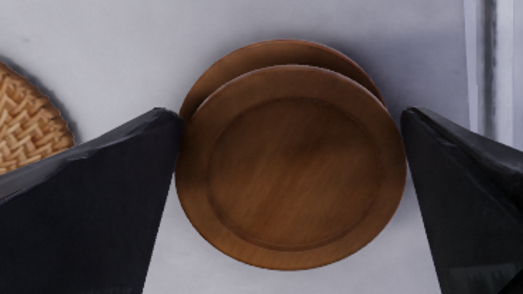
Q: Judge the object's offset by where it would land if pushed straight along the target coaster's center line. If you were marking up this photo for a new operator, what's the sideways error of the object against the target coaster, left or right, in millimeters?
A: Right, 3.8 mm
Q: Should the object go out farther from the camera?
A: No
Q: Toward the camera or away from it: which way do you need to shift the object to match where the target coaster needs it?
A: Toward
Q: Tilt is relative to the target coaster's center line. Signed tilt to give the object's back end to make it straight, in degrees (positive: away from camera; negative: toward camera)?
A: -2°
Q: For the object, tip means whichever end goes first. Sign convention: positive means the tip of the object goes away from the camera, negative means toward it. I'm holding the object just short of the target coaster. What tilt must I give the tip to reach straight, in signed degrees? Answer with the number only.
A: 2
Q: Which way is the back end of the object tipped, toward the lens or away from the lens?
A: Away from the lens
